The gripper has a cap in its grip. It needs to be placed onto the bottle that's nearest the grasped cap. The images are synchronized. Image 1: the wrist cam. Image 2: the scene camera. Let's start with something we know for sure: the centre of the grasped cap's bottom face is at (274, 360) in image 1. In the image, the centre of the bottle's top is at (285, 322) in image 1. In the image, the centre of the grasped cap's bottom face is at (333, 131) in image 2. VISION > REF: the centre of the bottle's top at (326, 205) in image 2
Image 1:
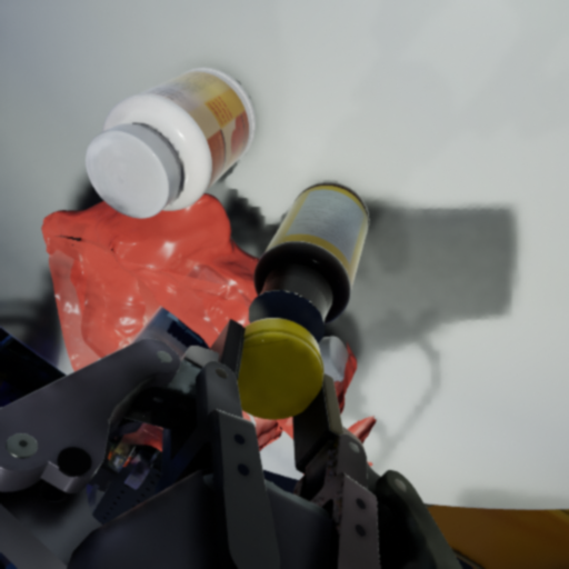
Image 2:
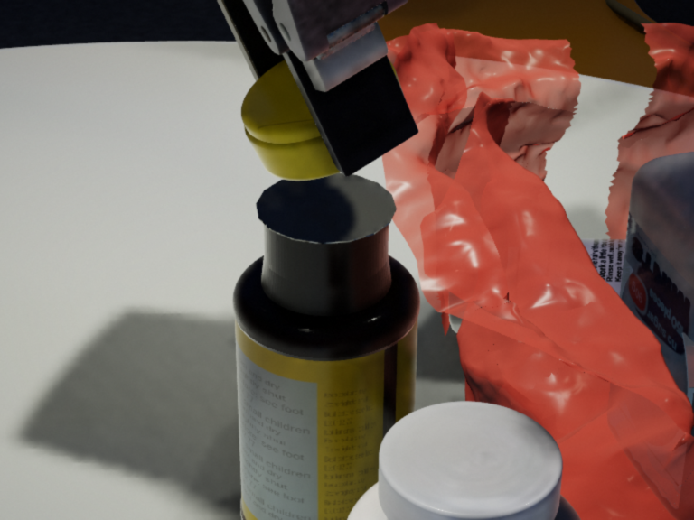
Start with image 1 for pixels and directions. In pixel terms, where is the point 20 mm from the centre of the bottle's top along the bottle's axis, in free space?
(272, 353)

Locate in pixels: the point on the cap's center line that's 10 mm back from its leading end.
(273, 373)

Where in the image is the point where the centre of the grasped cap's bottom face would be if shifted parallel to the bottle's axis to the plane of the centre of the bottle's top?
(286, 330)

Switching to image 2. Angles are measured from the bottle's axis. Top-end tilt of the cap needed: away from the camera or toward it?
The top end needs tilting 4° away from the camera.

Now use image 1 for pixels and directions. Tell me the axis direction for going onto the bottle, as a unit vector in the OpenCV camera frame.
[0.27, -0.57, 0.78]

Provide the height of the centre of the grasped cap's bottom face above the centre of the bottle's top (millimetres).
19.5

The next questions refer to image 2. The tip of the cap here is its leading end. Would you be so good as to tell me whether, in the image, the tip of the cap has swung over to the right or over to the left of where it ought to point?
It has swung 21° over to the right.

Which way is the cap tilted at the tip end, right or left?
Right

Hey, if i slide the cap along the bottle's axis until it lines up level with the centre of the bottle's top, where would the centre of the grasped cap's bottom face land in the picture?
(333, 198)

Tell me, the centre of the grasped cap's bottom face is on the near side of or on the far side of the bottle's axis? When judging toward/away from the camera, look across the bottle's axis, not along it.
far side

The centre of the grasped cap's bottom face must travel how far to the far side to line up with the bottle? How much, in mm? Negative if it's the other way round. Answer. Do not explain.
-3.8

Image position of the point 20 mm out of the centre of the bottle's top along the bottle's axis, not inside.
(325, 137)

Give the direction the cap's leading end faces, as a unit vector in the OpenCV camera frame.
[0.35, 0.76, 0.55]
